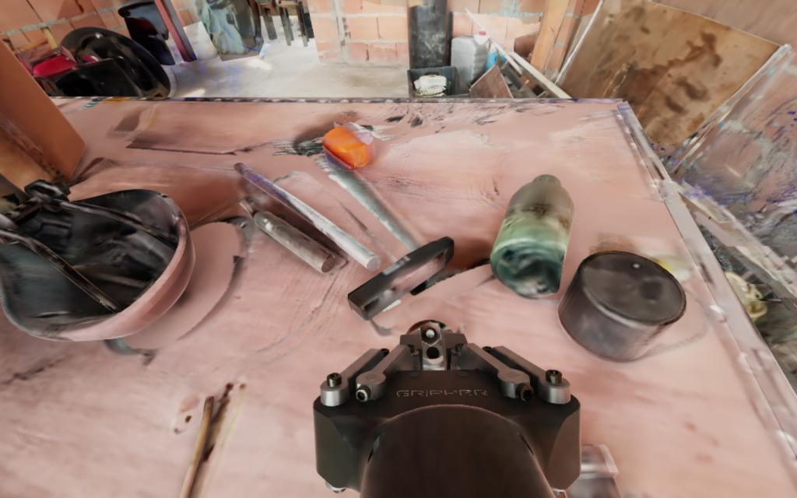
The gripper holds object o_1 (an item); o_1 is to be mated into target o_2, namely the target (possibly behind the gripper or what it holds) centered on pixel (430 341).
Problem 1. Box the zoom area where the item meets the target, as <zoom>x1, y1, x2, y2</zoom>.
<zoom>380, 300, 480, 400</zoom>
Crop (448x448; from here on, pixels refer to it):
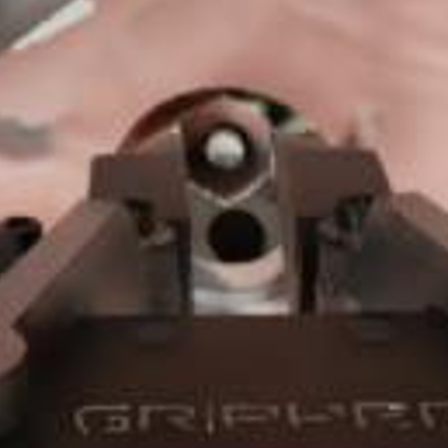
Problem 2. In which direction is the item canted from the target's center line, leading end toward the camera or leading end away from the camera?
away
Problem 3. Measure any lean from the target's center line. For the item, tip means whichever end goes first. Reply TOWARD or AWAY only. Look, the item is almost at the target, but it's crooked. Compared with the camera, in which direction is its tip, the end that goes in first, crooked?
AWAY
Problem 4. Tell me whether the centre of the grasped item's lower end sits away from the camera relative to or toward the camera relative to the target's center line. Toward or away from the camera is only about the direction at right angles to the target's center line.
away
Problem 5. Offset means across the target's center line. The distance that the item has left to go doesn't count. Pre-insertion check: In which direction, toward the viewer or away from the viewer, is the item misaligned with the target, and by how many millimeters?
Away from the viewer, 3.6 mm
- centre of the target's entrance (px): [226, 186]
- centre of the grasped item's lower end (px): [224, 154]
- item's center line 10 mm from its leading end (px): [225, 147]
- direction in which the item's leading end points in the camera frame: [0.07, 0.35, 0.93]
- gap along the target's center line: 3.6 mm
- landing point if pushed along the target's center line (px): [223, 165]
